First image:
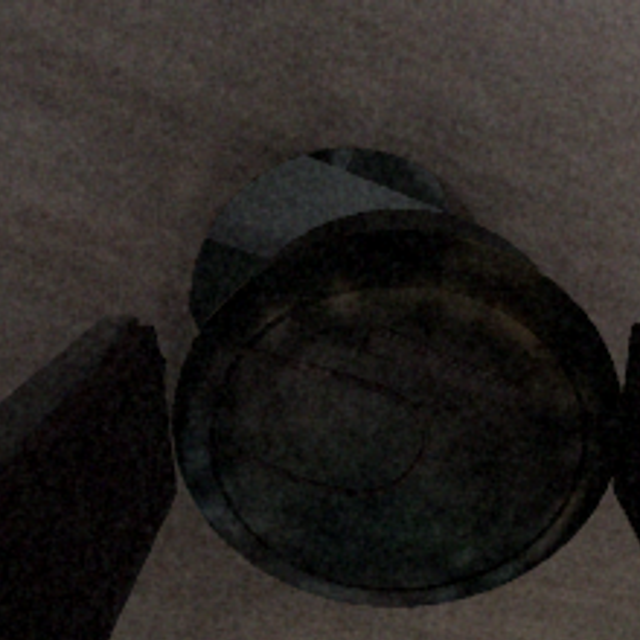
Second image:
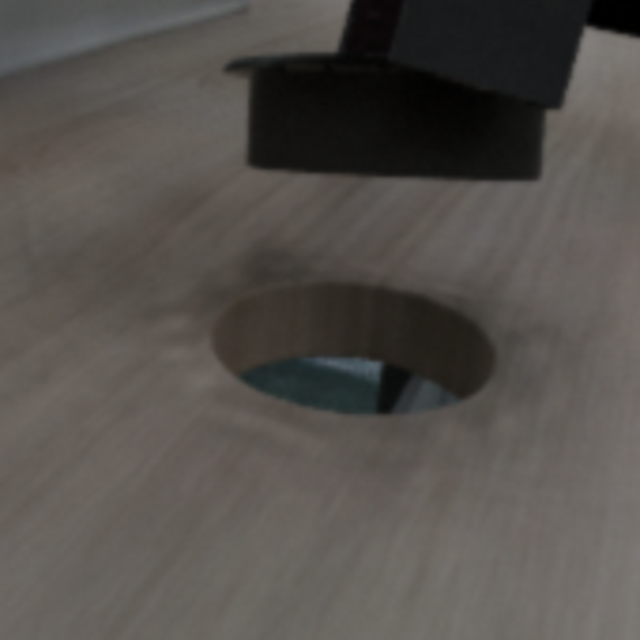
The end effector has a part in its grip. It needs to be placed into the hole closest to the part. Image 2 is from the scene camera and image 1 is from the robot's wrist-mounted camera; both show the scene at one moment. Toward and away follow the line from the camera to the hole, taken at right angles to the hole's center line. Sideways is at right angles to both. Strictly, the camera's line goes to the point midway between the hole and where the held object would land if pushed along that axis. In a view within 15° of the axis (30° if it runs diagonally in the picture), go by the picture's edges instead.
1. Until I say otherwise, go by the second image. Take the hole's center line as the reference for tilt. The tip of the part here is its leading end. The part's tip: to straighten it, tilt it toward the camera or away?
Away, by 14.0°.
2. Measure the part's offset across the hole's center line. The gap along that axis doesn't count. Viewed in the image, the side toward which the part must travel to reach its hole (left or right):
Left
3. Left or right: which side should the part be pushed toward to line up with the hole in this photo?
left
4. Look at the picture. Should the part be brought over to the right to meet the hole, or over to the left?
left
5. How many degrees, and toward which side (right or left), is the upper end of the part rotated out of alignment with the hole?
4.5° to the left
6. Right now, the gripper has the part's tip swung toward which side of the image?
Right
